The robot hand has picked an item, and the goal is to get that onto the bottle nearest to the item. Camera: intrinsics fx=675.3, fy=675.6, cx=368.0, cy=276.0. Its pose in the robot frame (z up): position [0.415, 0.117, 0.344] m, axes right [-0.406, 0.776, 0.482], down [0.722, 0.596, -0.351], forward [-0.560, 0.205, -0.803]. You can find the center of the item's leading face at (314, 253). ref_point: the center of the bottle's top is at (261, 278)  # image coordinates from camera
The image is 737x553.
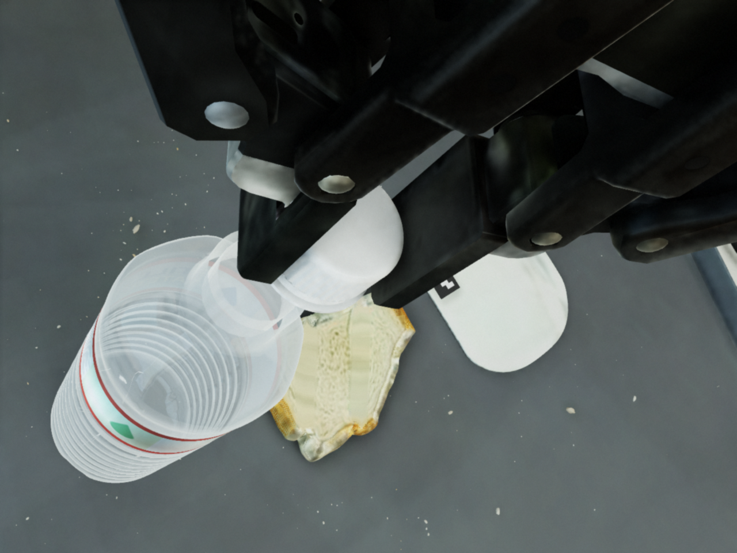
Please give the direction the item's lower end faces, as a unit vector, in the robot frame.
[0.02, -0.01, -1.00]
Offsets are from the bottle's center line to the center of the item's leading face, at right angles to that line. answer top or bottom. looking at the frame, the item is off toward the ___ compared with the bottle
bottom
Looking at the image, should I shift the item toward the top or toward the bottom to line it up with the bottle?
Shift it toward the top of the image.
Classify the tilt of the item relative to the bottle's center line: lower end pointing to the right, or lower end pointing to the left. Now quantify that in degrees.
1 degree left
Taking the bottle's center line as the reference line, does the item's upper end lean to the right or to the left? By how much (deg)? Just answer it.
1 degree right
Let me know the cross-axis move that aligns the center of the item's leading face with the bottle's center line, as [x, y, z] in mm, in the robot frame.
[-2.9, -3.7, 0.0]
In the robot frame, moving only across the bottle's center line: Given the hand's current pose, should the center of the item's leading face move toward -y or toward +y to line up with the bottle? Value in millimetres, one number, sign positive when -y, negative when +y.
3.7
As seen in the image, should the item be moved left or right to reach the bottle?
Left
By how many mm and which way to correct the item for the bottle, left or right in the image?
1.9 mm left
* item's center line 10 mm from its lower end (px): (336, 234)
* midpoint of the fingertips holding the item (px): (319, 250)
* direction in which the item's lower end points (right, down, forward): [-0.50, 0.36, 0.79]
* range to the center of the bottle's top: 16.9 cm
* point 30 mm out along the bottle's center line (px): (311, 229)
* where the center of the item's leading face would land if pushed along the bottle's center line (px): (267, 296)
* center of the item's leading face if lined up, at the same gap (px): (306, 233)
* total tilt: 2 degrees
